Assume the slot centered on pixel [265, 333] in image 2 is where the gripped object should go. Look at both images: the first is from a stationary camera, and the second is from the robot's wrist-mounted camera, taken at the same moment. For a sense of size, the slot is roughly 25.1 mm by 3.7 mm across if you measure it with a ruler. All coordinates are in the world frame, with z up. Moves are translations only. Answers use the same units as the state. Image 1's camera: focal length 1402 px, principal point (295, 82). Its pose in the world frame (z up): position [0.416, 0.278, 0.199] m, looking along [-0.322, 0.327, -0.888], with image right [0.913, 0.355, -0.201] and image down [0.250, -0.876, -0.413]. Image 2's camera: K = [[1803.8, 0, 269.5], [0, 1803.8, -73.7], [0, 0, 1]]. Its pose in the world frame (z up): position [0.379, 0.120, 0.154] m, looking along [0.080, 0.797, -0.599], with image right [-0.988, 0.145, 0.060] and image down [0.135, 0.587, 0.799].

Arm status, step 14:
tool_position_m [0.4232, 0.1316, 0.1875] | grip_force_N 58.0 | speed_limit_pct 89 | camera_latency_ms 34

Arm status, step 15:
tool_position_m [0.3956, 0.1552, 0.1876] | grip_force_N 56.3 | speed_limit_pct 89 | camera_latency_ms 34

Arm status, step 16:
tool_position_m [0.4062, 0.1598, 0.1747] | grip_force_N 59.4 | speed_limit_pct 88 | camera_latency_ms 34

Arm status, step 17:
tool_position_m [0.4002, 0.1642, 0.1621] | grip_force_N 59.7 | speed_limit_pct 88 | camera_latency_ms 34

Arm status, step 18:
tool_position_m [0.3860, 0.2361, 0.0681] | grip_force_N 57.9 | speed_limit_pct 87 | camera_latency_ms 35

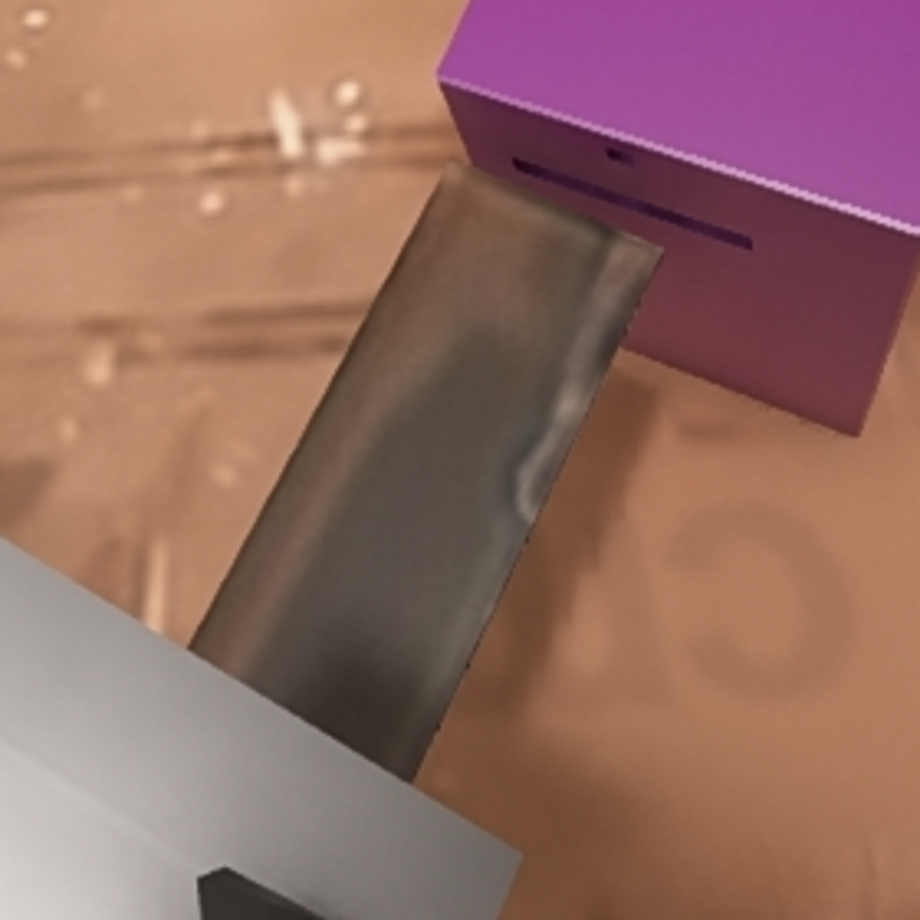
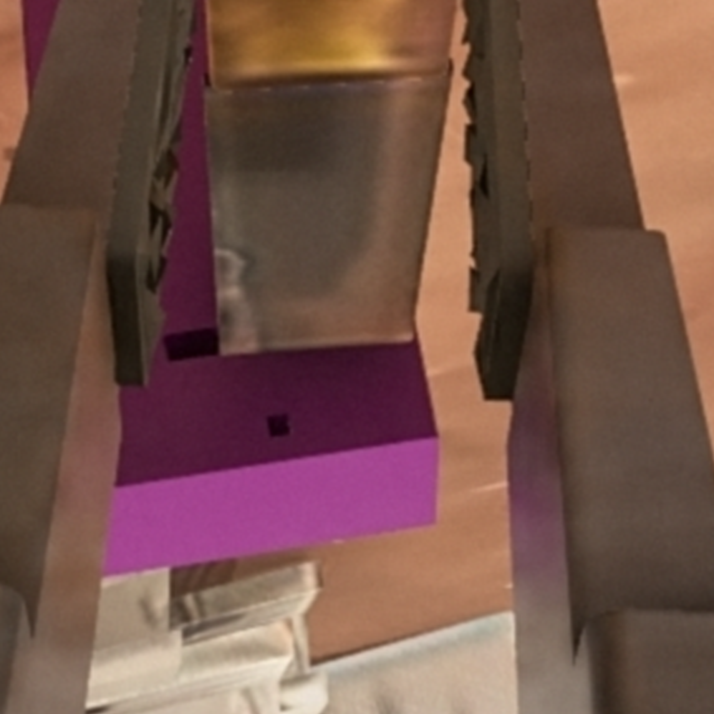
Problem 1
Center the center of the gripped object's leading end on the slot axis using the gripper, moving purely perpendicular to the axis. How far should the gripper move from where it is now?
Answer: [0.0061, -0.0005, -0.0035]
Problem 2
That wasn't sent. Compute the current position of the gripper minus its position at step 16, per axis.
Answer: [-0.0202, 0.0763, -0.1066]
